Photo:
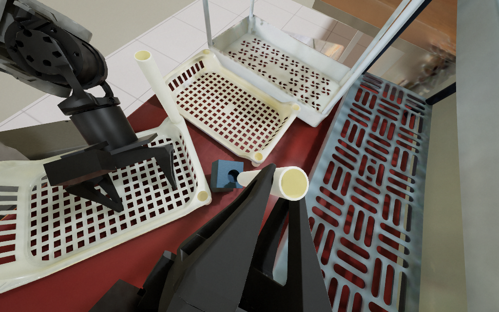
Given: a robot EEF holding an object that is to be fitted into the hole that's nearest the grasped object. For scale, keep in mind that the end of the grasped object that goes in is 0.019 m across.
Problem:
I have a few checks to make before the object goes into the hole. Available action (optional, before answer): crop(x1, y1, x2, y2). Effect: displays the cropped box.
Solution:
crop(190, 120, 290, 220)
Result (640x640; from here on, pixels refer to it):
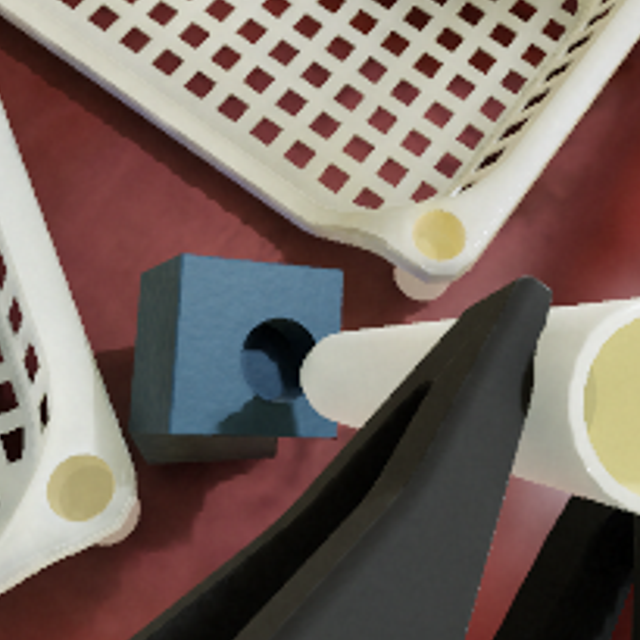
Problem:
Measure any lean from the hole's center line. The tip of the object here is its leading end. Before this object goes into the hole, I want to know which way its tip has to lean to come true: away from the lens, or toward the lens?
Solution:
Toward the lens
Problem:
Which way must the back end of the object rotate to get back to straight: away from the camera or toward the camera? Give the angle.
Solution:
Away from the camera, 12.0°
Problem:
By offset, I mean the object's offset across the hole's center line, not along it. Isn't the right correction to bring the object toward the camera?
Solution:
Yes
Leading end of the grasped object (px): (332, 375)
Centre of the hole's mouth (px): (280, 359)
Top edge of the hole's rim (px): (276, 317)
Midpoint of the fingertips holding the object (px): (590, 348)
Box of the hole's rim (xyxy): [240, 317, 319, 402]
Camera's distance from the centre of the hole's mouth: 25.2 cm
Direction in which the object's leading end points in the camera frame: [-0.26, 0.12, 0.96]
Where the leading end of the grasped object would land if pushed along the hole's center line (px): (292, 379)
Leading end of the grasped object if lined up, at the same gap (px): (319, 354)
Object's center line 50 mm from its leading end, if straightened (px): (444, 367)
